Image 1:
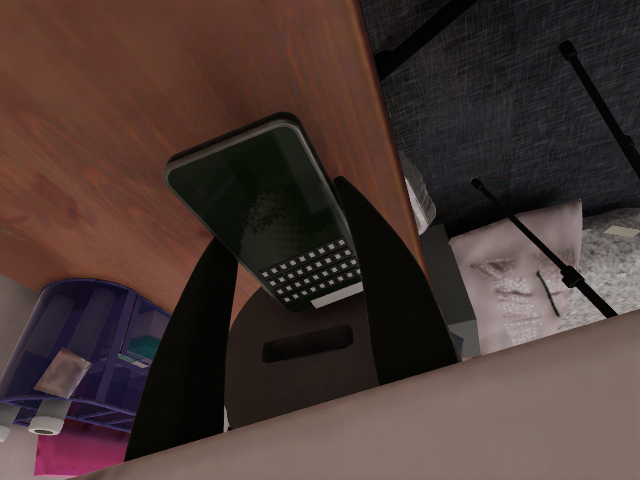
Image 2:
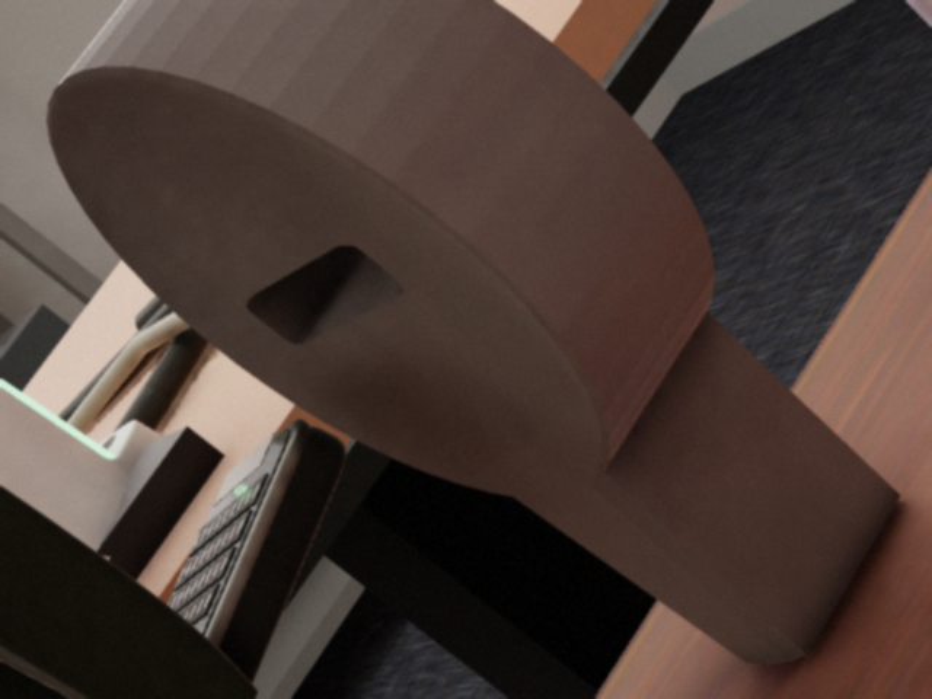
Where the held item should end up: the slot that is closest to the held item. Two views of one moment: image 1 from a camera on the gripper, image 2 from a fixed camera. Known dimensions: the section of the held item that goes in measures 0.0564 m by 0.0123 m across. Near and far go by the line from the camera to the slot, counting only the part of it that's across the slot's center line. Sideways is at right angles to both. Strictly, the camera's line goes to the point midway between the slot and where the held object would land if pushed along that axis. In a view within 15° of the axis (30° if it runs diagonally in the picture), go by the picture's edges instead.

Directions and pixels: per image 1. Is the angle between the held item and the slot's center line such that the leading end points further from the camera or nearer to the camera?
nearer
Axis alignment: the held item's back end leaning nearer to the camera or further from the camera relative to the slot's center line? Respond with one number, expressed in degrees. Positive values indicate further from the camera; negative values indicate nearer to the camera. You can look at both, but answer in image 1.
+11
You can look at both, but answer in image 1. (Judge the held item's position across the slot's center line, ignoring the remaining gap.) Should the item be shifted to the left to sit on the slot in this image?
Yes
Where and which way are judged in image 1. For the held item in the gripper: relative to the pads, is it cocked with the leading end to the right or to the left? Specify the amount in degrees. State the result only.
1 deg right
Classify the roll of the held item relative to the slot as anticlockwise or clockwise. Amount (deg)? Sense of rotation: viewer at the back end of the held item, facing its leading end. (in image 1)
6 deg anticlockwise
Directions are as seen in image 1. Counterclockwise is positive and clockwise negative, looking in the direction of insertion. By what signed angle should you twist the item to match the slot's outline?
-6°
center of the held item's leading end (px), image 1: (335, 294)
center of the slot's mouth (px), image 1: (306, 344)
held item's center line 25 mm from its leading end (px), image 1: (313, 266)
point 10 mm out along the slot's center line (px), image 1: (298, 337)
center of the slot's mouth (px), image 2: (320, 297)
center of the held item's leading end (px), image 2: (286, 455)
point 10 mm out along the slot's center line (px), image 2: (289, 340)
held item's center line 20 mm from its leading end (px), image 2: (246, 551)
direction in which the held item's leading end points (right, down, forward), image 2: [0.34, -0.85, 0.40]
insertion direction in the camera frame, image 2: [0.52, -0.77, 0.37]
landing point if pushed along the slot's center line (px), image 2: (340, 377)
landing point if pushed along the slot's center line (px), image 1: (345, 308)
